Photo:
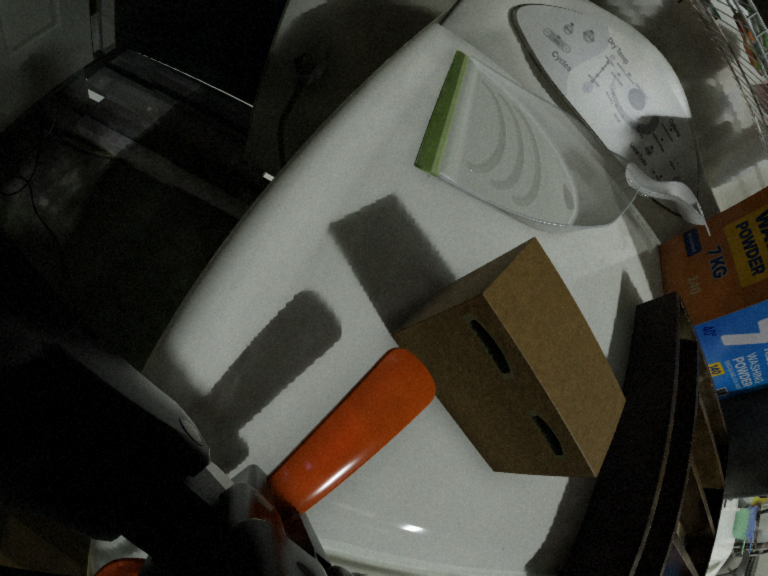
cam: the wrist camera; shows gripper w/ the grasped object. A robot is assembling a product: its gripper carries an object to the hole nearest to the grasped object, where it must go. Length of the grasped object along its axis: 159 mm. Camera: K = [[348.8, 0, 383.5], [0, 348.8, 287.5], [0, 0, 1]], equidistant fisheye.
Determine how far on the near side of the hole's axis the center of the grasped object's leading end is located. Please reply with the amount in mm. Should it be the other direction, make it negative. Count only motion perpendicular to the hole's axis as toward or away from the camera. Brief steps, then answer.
Leading end at (422, 364), hole at (491, 347)
Gap along the axis ≈ 19.2 mm
Pushed straight in, it lands at (454, 331)
Its miss has a component of 13.1 px to the far side
Scale that way ≈ 1.79 px/mm
Offset = 13.1 / 1.79 = 7.3 mm
Answer: -7.3

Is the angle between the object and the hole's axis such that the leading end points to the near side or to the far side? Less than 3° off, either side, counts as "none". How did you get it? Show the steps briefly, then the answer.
If it were straight, the object would be seen about 60° from end-on
It's seen about 67° from end-on
Its tail end leans 67 - 60 = 7° to the far side, so its leading end points to the near side
Answer: near side
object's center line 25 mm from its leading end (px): (369, 417)
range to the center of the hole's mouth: 12.2 cm
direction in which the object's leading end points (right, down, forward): [0.69, -0.57, 0.45]
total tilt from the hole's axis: 8°
